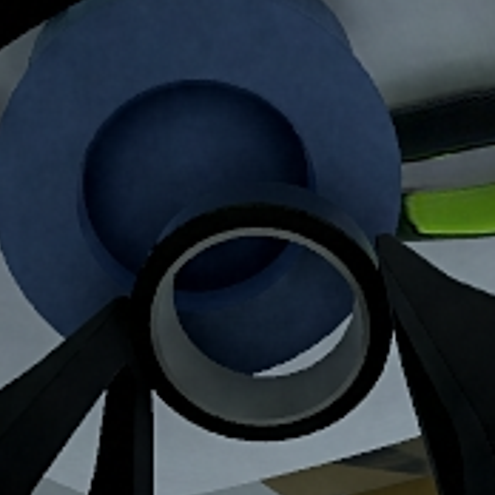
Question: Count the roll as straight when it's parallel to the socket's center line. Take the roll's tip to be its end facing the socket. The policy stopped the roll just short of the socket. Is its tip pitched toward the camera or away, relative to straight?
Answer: Its tip is pitched away from the camera.
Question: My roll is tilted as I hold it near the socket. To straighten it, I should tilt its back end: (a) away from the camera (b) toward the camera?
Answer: a
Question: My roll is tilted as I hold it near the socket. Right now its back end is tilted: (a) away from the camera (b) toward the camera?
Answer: b
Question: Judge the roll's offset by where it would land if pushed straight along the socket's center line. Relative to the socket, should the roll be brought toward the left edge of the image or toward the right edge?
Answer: It should be brought toward the left edge.
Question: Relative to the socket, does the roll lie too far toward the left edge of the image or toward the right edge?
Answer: It lies too far toward the right edge.
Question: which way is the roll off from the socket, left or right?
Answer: right
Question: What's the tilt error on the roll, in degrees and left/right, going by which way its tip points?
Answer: 8° right
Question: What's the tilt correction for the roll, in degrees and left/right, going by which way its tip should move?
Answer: 8° left
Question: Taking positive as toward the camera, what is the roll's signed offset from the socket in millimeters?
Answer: -21.6 mm
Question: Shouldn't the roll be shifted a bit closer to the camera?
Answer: Yes
